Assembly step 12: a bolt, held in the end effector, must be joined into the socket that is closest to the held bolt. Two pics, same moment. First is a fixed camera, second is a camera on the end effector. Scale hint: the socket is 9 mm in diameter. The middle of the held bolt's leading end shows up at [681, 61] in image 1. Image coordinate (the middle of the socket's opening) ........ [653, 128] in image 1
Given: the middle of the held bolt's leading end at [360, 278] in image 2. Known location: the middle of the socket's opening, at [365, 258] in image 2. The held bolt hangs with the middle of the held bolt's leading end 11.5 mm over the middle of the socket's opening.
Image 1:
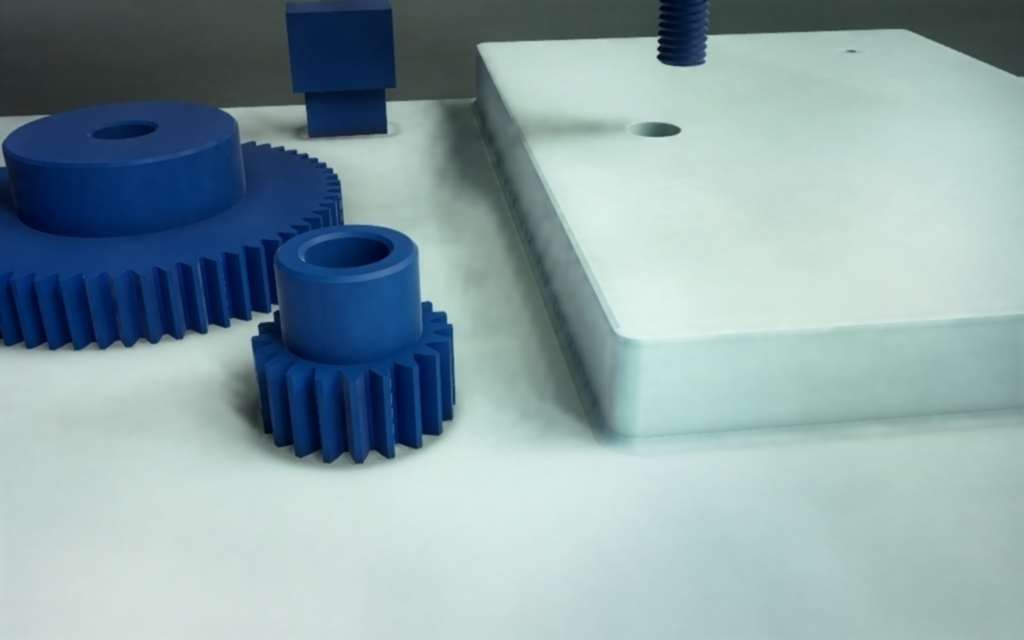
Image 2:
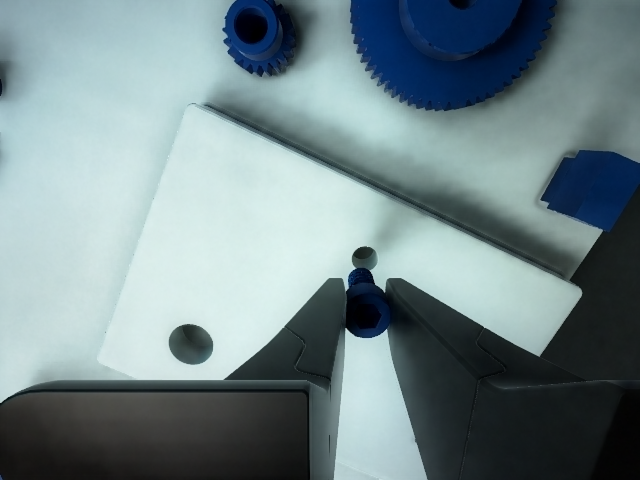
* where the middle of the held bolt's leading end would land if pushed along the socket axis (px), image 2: [358, 267]
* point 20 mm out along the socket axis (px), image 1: [660, 8]
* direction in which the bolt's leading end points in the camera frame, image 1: [0.01, 0.89, 0.46]

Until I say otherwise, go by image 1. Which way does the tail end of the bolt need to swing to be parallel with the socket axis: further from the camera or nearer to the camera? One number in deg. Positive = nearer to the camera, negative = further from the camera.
-0.9

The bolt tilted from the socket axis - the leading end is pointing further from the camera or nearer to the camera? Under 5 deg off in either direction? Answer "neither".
neither
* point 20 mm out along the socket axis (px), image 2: [370, 278]
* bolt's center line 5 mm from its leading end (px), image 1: [682, 30]
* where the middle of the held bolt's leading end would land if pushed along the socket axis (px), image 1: [676, 129]
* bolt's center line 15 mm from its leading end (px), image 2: [363, 296]
